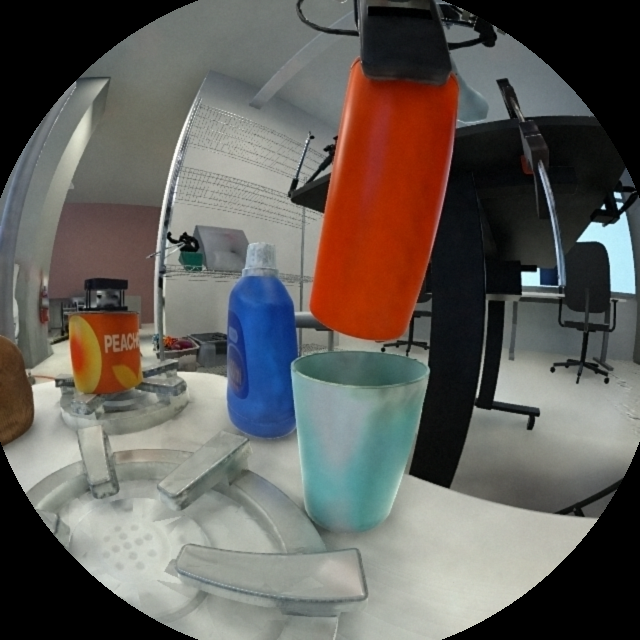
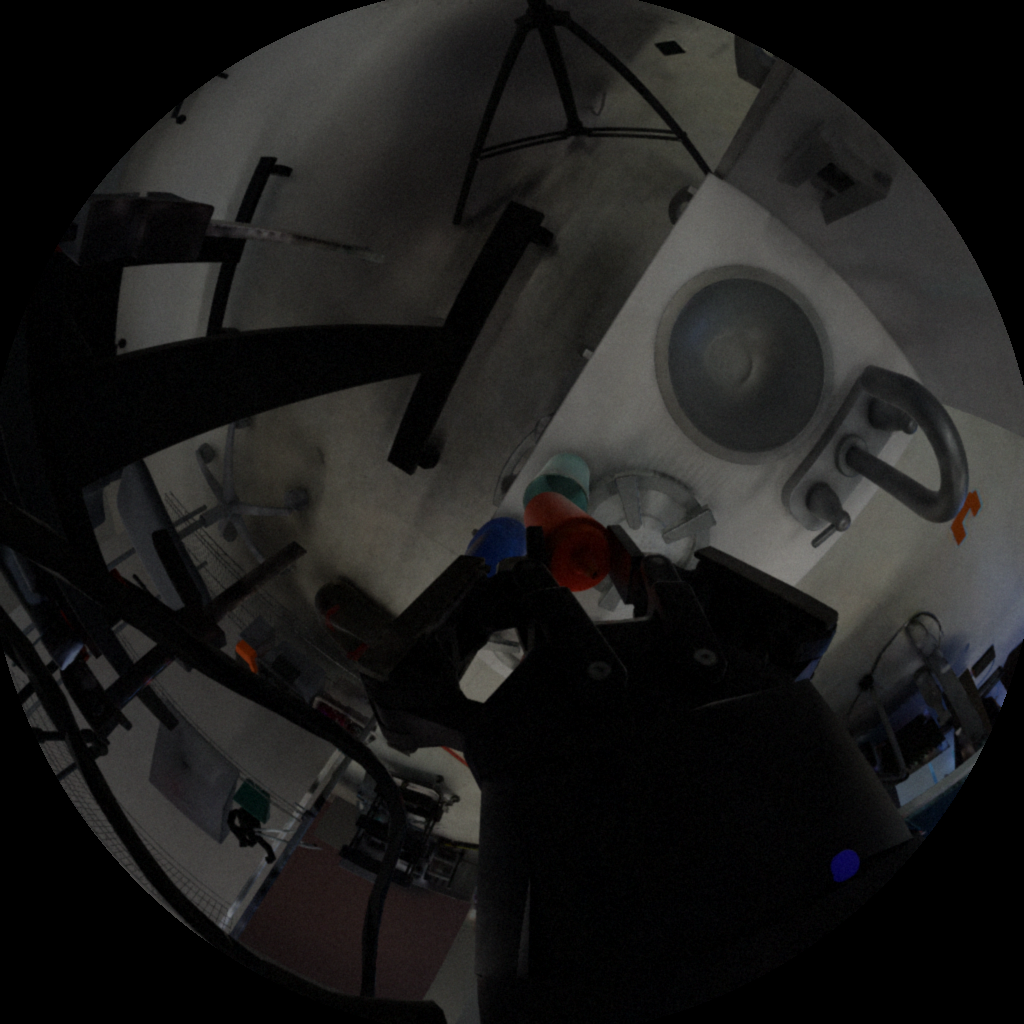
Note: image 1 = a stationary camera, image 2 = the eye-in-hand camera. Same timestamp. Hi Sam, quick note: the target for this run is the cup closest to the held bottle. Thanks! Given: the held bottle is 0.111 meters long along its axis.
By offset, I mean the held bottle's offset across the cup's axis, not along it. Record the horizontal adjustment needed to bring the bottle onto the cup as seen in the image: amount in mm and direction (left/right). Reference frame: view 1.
1.4 mm right
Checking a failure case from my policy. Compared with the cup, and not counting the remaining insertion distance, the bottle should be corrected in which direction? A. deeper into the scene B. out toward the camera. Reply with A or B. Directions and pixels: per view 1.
B
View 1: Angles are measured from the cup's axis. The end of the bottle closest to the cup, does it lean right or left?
It leans left.
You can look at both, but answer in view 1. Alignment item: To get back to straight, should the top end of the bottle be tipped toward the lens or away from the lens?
The top end should be tipped 20.2° away from the lens.
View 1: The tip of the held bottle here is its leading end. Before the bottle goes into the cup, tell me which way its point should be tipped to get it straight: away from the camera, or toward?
Toward
